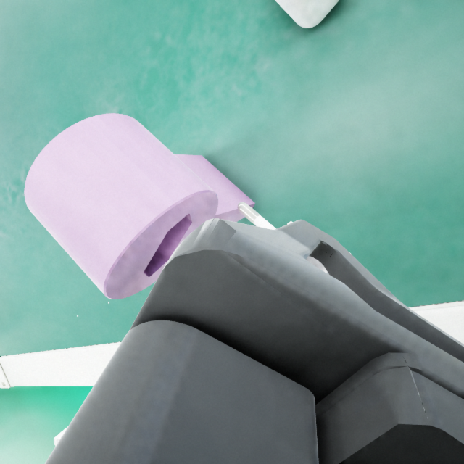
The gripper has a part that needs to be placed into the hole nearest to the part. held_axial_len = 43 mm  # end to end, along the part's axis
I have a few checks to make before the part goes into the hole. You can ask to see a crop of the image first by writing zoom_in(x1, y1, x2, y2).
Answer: zoom_in(70, 90, 310, 330)
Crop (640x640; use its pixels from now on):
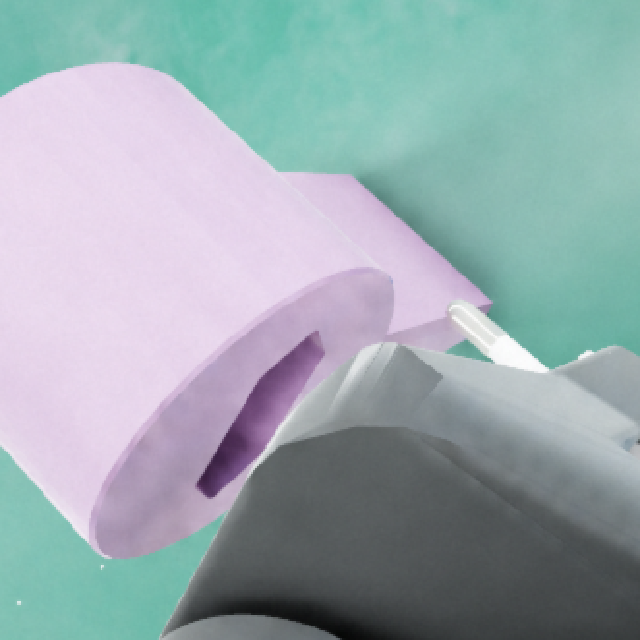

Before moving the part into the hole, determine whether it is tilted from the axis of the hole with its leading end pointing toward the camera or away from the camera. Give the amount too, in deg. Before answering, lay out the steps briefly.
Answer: Leading end at (422, 352)
10 mm back along its center line: (472, 399)
If it were straight, that would be at (473, 400)
The difference has a component of 1.6 px toward the camera
At about 1.33 px/mm, that's 1.6 / 1.33 = 1.2 mm
Its back end leans asin(1.2 / 10) = 7° that way, so its leading end points away from the camera
So: away, 7°
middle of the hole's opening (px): (260, 420)
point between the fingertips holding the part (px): (571, 480)
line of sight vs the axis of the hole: 72°
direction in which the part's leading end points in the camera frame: [-0.69, -0.65, 0.32]
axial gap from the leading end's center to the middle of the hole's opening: 10.9 mm
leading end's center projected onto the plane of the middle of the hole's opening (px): (368, 302)
